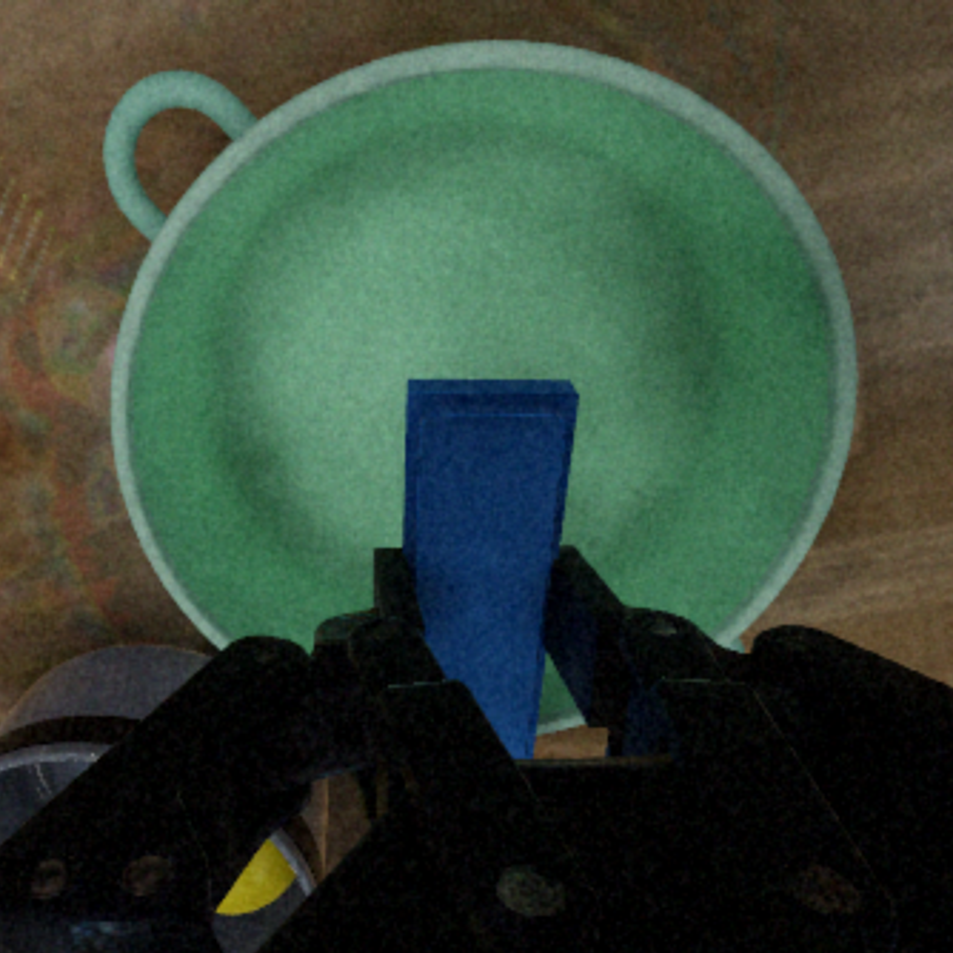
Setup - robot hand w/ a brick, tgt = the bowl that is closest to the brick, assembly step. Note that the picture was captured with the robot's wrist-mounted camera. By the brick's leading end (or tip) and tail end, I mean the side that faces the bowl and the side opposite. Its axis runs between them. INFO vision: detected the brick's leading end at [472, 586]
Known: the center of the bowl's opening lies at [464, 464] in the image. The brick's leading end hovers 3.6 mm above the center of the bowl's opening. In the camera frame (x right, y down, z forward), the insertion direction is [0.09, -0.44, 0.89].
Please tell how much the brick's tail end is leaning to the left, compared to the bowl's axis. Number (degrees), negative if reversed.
0

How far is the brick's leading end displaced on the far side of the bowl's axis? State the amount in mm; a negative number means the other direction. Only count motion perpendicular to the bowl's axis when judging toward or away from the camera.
28.0

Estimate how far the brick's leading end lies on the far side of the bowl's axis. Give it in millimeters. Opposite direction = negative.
28.0

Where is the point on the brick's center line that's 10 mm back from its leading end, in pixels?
[476, 610]

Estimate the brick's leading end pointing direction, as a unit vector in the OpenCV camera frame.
[0.09, -0.44, 0.89]

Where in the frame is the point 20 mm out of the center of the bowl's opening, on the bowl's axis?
[471, 505]

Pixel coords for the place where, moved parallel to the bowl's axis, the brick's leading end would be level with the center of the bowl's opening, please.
[471, 578]

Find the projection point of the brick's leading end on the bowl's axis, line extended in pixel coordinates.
[465, 471]
